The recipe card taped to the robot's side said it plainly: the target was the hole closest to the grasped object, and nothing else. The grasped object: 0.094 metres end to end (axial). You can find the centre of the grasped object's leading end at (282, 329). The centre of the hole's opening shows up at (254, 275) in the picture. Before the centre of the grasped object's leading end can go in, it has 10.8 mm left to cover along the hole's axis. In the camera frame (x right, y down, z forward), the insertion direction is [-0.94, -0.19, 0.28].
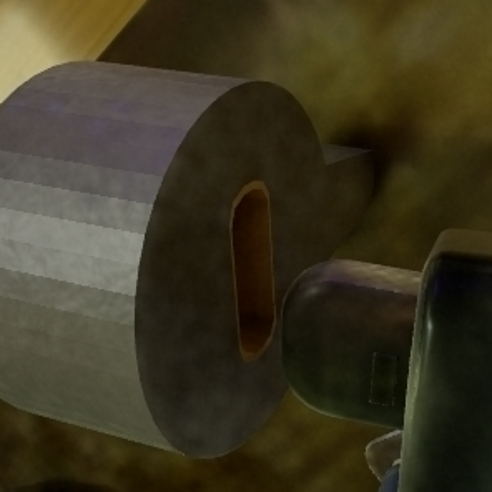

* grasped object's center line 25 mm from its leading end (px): (396, 351)
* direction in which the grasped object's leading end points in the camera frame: [-0.97, -0.18, 0.14]
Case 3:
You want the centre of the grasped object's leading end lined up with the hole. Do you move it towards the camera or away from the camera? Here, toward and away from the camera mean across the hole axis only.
away
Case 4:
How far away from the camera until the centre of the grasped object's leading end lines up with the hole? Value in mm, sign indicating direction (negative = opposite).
3.0
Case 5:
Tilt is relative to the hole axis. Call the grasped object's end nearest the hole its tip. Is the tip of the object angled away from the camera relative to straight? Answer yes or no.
no
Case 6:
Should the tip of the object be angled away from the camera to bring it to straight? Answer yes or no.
yes
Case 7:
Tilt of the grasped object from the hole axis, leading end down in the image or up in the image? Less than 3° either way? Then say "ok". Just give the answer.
ok
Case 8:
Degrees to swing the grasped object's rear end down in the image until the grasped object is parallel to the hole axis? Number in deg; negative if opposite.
1
